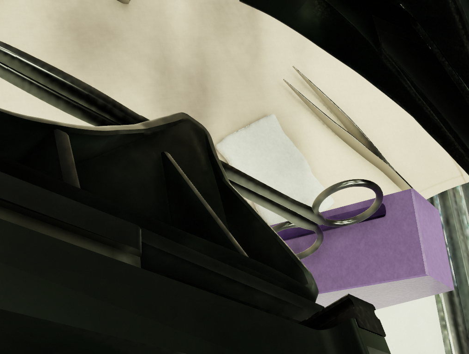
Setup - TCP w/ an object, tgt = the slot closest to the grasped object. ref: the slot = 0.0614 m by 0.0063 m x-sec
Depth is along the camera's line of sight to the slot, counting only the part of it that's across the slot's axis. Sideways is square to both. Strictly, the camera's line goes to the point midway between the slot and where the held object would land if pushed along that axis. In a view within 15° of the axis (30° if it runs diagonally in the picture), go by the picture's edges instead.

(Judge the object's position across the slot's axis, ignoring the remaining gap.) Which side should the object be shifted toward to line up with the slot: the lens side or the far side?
the far side

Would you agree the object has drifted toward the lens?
Yes

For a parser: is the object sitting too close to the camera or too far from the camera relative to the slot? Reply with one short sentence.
It is too close to the camera.

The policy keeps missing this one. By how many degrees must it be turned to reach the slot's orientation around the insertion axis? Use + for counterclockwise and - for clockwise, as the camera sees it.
-18°

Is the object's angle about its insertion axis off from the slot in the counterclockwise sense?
Yes.

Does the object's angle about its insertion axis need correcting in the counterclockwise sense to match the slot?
No.

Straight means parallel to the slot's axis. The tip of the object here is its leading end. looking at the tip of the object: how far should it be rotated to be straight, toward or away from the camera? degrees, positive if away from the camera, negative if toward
+8°

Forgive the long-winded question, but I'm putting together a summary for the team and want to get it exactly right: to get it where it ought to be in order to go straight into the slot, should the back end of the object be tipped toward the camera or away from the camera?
Toward
